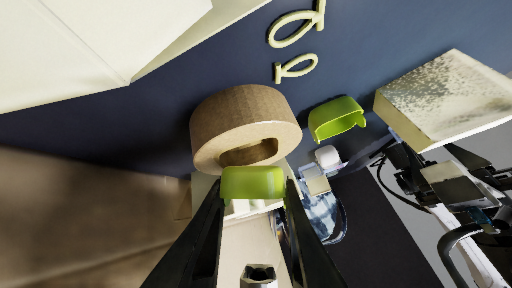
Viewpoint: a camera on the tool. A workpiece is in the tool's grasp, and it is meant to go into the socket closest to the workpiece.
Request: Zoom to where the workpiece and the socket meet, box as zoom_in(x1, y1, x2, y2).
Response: zoom_in(190, 120, 300, 230)
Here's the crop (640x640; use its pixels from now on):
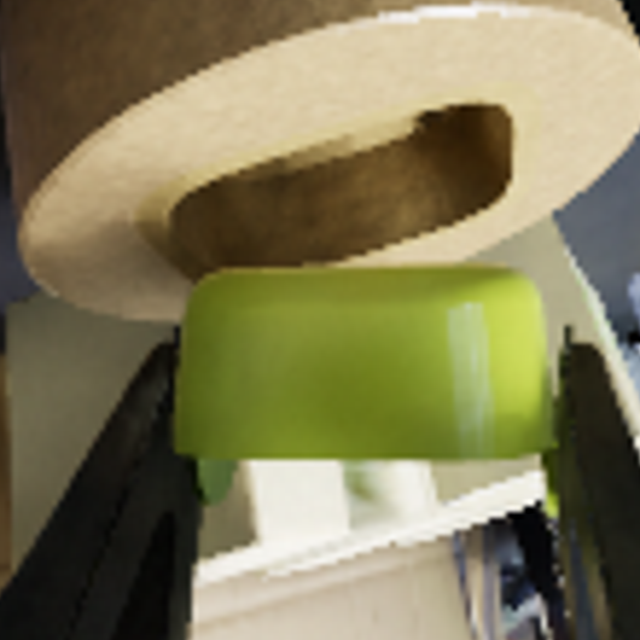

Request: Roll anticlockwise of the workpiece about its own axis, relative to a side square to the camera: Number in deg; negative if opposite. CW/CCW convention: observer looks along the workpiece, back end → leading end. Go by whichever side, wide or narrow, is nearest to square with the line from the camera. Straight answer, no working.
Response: 13

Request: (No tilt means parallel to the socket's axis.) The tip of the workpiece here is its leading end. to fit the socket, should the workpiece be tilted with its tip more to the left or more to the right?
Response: left

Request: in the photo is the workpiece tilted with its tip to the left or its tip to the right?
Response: right

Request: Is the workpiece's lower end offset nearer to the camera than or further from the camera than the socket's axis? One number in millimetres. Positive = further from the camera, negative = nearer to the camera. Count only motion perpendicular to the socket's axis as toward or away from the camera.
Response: -3

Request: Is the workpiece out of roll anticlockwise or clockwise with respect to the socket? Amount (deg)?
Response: 8° anticlockwise

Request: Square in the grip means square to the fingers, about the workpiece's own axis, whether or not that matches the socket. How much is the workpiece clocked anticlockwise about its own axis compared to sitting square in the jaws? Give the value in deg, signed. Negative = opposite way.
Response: 7

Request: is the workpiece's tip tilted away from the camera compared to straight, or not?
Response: no

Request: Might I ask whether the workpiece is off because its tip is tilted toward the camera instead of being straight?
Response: Yes
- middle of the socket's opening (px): (355,204)
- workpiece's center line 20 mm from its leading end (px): (375,420)
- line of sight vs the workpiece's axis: 88°
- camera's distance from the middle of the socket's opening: 12.7 cm
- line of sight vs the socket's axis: 68°
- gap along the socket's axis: 10 mm
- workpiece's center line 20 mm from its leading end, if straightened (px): (416,413)
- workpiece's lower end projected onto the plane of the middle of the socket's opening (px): (351,197)
